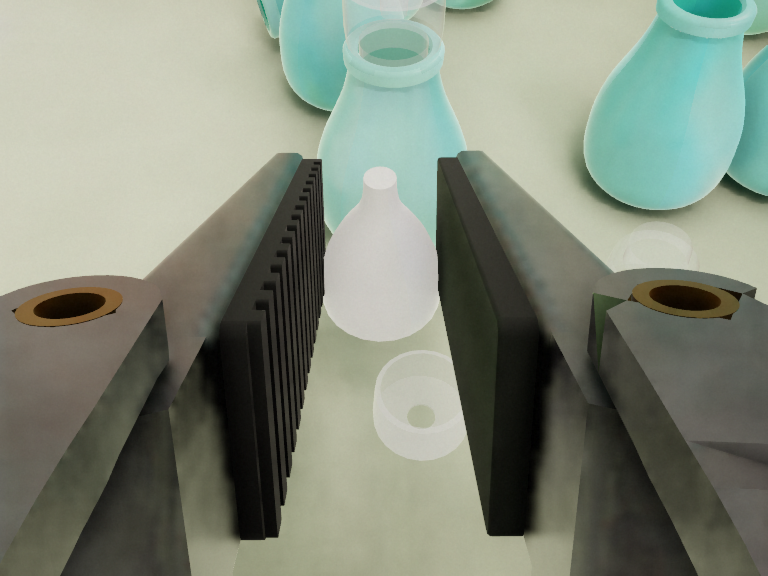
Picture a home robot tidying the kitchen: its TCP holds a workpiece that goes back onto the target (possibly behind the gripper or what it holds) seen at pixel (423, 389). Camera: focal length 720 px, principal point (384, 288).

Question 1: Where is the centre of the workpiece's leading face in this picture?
(381, 293)

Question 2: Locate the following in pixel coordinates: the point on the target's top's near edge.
(422, 433)

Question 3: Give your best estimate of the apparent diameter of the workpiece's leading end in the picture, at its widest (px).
118 px

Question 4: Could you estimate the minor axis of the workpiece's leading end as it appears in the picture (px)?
93 px

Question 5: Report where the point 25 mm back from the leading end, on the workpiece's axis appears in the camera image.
(380, 183)

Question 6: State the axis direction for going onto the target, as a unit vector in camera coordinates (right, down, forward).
[0.00, 0.63, 0.78]

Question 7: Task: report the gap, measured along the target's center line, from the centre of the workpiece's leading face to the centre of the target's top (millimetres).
29 mm

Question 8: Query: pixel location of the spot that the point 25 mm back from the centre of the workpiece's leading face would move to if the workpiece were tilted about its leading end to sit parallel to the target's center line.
(380, 181)

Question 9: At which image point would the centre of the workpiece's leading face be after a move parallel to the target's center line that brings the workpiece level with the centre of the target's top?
(381, 385)
